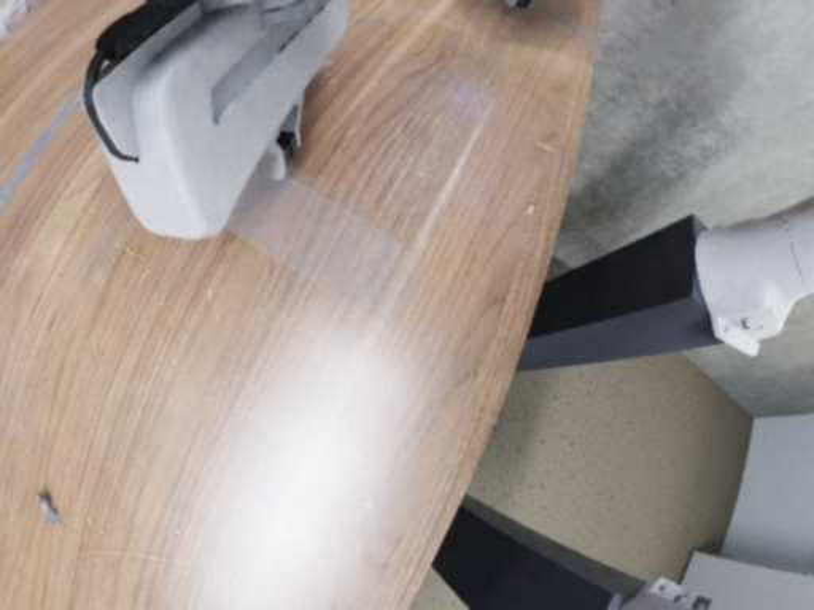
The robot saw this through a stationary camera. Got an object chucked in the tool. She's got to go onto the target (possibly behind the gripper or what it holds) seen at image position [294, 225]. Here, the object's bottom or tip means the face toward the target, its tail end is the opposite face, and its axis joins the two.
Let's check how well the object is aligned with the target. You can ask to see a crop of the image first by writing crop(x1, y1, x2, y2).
crop(150, 0, 600, 450)
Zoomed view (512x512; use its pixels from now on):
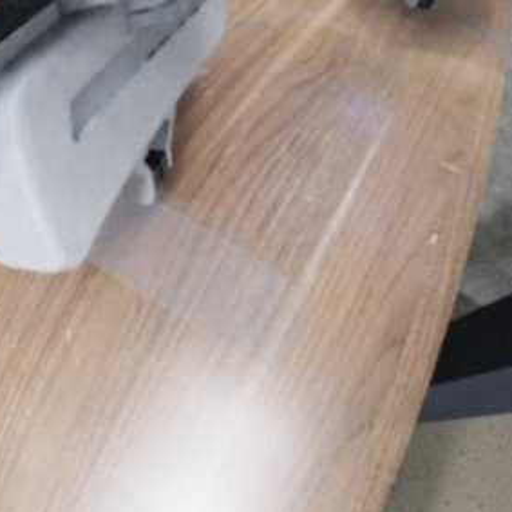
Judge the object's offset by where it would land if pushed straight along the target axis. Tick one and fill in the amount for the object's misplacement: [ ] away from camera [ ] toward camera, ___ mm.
Toward camera, 11.0 mm
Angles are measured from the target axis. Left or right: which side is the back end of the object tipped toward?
Right
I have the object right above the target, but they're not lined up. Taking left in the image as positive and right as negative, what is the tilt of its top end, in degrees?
-4°
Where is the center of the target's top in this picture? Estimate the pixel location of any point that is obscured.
[165, 256]
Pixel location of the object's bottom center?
[189, 260]
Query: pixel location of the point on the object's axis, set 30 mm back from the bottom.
[197, 238]
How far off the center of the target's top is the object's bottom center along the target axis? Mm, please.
Unclear at this size: probably 9 to 37 mm. A closer look would settle it.
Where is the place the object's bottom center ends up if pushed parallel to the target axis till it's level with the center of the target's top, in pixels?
[187, 274]
